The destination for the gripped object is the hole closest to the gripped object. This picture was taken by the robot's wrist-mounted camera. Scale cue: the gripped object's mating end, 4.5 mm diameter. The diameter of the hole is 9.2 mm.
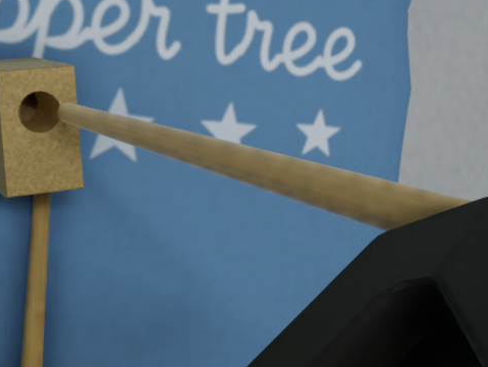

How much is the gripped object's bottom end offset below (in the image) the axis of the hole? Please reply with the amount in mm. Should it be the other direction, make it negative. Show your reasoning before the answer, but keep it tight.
Leading end at [66, 112], hole at [39, 112]
Gap along the axis ≈ 13.2 mm
Pushed straight in, it lands at [51, 107]
Its miss has a component of 4.5 px toward the top of the picture
Scale that way ≈ 4.54 px/mm
Offset = 4.5 / 4.54 = 1.0 mm
=> -1.0

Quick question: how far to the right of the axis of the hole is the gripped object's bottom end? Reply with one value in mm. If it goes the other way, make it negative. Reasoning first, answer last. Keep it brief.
Leading end at [66, 112], hole at [39, 112]
Gap along the axis ≈ 13.2 mm
Pushed straight in, it lands at [51, 107]
Its miss has a component of 11.5 px to the right
Scale that way ≈ 4.6 px/mm
Offset = 11.5 / 4.6 = 2.5 mm
=> 2.5
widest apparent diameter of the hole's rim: 43 px
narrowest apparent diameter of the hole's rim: 41 px
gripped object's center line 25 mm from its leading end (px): [104, 123]
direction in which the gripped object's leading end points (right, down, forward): [-0.51, -0.11, 0.85]
